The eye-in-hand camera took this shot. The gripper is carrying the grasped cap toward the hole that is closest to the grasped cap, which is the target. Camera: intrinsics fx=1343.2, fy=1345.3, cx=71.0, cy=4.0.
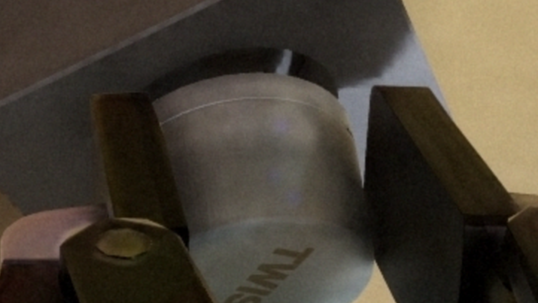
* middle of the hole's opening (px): (222, 129)
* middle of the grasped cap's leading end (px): (232, 147)
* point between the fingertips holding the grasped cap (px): (253, 162)
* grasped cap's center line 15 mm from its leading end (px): (251, 240)
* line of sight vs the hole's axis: 53 degrees
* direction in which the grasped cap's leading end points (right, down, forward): [-0.08, -0.73, 0.68]
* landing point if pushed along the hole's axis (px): (224, 125)
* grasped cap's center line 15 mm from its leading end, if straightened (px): (266, 236)
